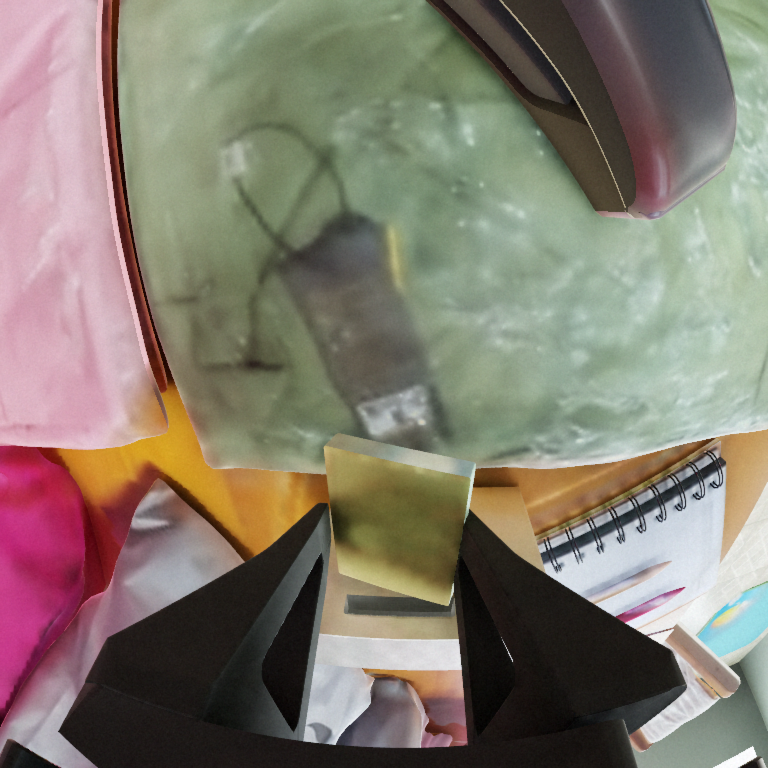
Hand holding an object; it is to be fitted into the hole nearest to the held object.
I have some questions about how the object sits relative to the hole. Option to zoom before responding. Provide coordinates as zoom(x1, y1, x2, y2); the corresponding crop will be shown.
zoom(280, 410, 540, 670)
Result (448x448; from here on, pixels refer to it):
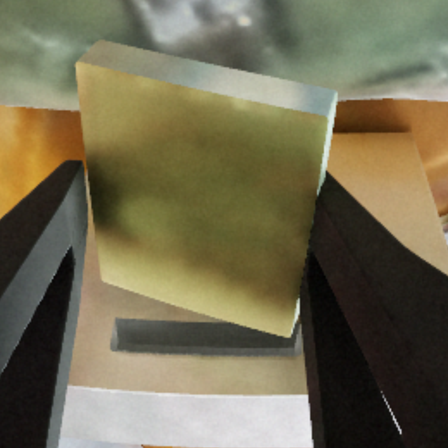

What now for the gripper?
Twist the object 18.9° counterclockwise, as seen from its rear end. Shift the object 1.6 mm right and 0.9 mm farther from the camera. Then guide it straight in.

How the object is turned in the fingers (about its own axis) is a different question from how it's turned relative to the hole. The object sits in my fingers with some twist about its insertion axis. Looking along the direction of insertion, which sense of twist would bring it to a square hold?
Counterclockwise

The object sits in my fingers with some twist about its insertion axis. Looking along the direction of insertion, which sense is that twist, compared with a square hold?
Clockwise

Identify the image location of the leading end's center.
(198,298)

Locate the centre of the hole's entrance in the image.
(206,339)

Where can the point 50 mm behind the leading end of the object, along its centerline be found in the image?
(203,81)

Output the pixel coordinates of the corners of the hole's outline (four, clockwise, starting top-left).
(114,317), (299,322), (302,356), (109,351)

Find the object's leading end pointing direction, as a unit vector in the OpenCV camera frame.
[0.00, 0.92, 0.40]

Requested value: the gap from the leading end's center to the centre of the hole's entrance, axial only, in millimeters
15.7 mm

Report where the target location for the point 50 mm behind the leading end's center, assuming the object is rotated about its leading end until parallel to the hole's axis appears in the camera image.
(200,86)

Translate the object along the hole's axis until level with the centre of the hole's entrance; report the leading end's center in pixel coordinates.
(198,342)

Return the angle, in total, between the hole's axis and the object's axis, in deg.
1.5°
